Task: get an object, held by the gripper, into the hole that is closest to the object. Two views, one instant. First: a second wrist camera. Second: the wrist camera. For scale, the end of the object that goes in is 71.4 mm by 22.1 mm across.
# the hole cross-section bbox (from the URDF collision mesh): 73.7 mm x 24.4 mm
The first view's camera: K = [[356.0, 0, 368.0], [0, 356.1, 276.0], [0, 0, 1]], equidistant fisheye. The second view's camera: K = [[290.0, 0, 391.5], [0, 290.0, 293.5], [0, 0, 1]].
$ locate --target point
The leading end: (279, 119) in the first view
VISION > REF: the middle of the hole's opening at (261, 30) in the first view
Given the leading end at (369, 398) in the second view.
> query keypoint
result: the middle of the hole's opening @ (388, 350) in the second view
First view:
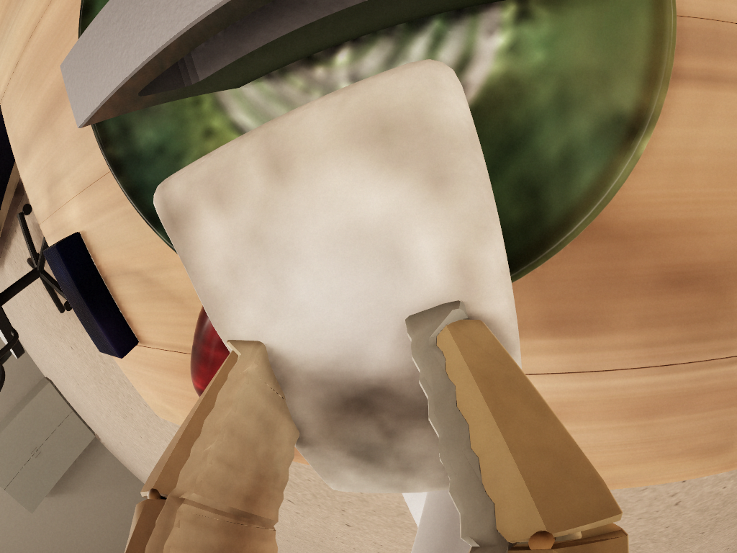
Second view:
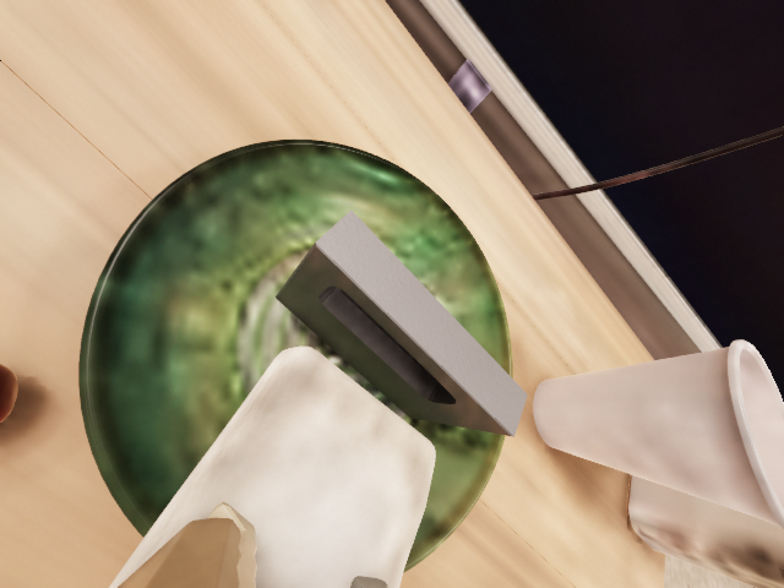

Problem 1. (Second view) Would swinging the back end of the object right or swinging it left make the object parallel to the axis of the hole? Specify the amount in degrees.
left, 6 degrees
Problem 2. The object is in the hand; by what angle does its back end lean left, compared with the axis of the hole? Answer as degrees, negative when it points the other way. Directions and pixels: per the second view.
-6
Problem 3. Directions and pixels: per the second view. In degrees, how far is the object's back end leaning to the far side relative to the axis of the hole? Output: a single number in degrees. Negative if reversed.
-2
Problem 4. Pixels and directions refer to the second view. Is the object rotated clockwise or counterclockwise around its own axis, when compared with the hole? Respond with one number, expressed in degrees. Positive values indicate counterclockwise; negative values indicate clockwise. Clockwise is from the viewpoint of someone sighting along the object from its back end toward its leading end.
-8
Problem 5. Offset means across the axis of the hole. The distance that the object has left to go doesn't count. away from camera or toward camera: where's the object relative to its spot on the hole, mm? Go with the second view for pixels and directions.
toward camera, 5.7 mm
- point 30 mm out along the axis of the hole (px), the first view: (301, 150)
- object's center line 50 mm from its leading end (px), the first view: (362, 326)
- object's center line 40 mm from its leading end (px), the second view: (306, 526)
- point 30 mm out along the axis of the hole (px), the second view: (345, 414)
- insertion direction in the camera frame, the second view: [0.52, -0.68, 0.52]
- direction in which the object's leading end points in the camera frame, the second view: [0.41, -0.72, 0.56]
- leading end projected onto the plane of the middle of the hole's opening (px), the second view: (399, 351)
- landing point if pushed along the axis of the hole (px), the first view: (248, 25)
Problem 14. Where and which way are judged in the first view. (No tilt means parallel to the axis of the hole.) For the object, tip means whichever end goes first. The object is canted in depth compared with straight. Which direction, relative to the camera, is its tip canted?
Away from the camera
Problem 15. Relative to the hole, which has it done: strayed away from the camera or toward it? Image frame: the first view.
toward
